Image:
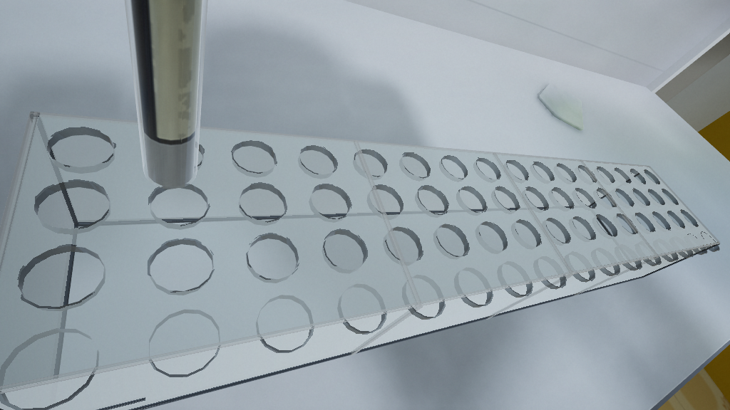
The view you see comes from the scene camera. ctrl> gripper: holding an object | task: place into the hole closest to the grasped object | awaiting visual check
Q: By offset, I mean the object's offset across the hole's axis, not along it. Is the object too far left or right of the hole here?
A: left

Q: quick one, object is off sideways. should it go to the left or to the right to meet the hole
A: to the right

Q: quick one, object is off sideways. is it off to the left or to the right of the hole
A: to the left
